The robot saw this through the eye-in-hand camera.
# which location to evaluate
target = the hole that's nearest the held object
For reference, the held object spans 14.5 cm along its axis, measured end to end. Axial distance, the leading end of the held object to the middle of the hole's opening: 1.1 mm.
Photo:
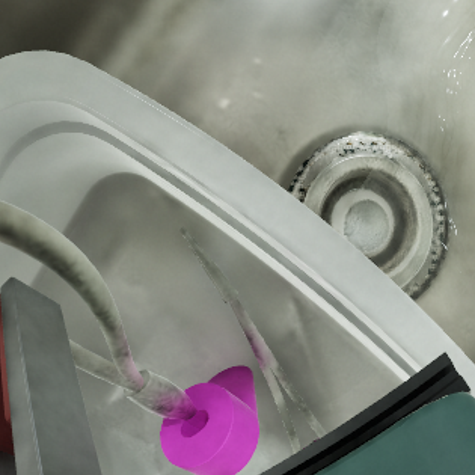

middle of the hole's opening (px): (194, 423)
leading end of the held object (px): (189, 413)
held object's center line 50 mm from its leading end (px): (106, 366)
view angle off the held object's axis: 38°
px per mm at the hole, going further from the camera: 1.8
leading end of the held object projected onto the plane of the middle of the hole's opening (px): (191, 414)
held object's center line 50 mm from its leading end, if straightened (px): (99, 359)
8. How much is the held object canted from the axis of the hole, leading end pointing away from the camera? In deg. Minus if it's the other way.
6
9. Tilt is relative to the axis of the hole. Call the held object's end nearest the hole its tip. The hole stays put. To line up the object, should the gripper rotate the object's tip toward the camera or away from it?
Rotate the tip 6° toward the camera.
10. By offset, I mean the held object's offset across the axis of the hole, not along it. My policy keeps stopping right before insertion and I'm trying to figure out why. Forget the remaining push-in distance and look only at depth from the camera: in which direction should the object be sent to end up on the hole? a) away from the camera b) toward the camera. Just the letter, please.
b
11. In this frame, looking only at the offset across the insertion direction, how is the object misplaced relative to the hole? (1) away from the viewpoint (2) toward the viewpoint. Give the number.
1
